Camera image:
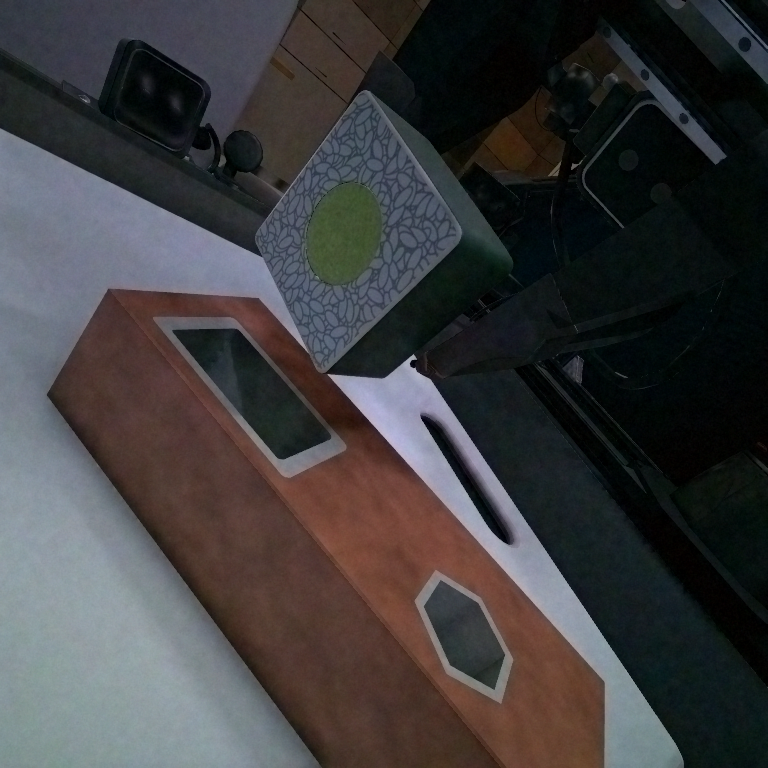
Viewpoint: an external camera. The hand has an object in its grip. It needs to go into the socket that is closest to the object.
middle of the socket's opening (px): (256, 386)
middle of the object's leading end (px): (317, 310)
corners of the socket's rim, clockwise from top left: (169, 329), (238, 328), (333, 437), (279, 461)
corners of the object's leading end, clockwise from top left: (250, 236), (316, 259), (382, 382), (318, 377)
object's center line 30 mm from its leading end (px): (416, 210)
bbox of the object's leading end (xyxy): [250, 236, 382, 382]
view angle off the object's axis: 62°
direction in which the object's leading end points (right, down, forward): [-0.68, 0.56, 0.46]
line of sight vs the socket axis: 60°
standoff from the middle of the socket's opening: 24.1 mm
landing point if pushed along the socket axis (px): (256, 387)
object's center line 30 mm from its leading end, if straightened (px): (407, 196)
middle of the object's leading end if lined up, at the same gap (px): (317, 310)
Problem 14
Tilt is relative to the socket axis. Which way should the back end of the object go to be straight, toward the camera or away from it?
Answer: Away from the camera, by 8°.
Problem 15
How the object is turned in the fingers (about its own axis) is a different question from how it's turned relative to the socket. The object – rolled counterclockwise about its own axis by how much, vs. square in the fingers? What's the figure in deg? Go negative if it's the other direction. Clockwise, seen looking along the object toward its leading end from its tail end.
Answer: -16
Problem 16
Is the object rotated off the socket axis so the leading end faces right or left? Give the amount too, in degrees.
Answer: left, 5°
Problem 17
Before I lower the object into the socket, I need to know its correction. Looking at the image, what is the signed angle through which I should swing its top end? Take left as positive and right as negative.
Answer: 5°
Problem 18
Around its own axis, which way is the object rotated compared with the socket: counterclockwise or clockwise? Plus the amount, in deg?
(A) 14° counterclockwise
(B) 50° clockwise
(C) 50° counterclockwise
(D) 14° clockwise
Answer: D
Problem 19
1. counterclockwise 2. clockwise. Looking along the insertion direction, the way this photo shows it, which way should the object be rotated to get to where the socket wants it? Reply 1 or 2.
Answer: 1
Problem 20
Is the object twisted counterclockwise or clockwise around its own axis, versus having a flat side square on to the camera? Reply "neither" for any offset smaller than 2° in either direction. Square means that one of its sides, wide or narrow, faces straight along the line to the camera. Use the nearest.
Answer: clockwise
